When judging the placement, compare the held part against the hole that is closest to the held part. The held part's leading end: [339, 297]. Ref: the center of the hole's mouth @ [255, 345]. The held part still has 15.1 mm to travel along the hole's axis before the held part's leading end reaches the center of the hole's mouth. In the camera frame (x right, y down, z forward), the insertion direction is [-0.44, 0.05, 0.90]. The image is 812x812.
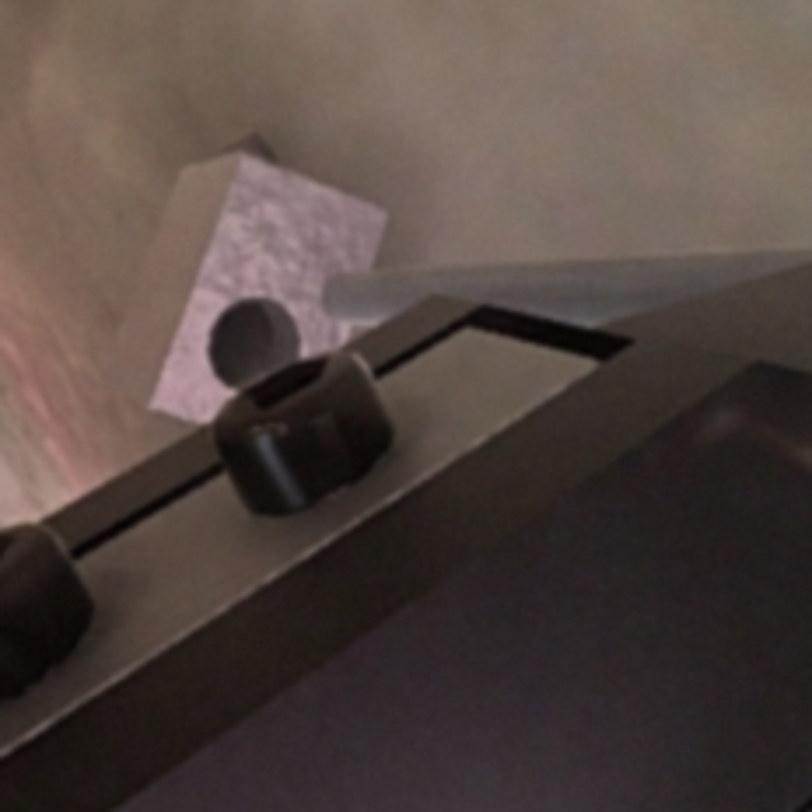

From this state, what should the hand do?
Tilt the held part's rear end 4 degrees toward the bottom of the picture and 6 degrees to the near side, pivoting on its leading end. Move the held part 7 mm toward the bottom of the picture and 4 mm to the near side. Then guide it straight in.
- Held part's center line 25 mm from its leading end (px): [466, 296]
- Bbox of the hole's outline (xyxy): [208, 296, 300, 394]
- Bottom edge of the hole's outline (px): [244, 394]
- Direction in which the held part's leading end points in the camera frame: [-0.54, 0.09, 0.84]
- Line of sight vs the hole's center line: 18 degrees
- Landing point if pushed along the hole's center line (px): [296, 292]
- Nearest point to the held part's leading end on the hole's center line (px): [294, 356]
